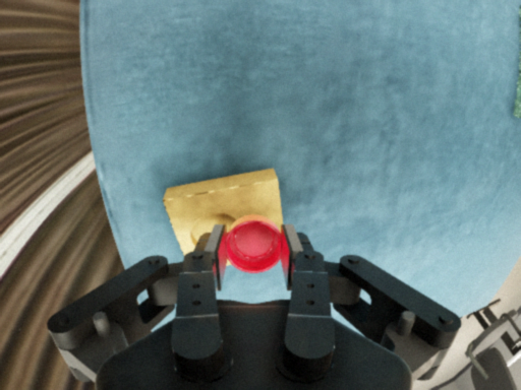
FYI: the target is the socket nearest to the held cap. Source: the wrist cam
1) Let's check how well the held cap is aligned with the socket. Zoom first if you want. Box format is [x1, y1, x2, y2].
[140, 110, 350, 320]
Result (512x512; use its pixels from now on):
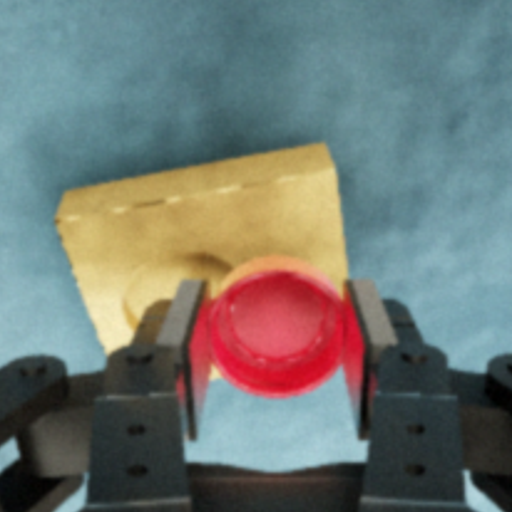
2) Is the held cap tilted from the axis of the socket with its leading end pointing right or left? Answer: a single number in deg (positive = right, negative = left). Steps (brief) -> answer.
Leading end at (276, 315)
10 mm back along its center line: (277, 333)
If it were straight, that would be at (281, 341)
The difference has a component of 3.6 px left
At about 4.36 px/mm, that's 3.6 / 4.36 = 0.8 mm
Its back end leans asin(0.8 / 10) = 5° that way, so its leading end points right
Final answer: 5
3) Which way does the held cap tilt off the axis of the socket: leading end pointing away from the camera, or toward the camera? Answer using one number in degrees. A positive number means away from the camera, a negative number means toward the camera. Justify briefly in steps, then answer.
If it were straight, the held cap would be seen about 39° from end-on
It's seen about 25° from end-on
Its back end leans 39 - 25 = 14° toward the camera, so its leading end points away from the camera
Final answer: 14
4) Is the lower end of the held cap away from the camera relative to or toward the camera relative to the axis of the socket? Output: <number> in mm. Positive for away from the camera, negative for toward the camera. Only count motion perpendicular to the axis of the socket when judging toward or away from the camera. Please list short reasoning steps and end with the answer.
Leading end at (276, 315), socket at (186, 306)
Gap along the axis ≈ 19.1 mm
Pushed straight in, it lands at (269, 271)
Its miss has a component of 29.2 px toward the camera
Scale that way ≈ 2.99 px/mm
Offset = 29.2 / 2.99 = 9.8 mm
Final answer: -9.8
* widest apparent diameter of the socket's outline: 130 px
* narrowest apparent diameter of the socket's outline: 103 px
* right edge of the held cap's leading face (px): (342, 312)
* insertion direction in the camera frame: [-0.12, -0.48, 0.87]
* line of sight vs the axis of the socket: 37°
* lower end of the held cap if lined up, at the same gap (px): (186, 351)
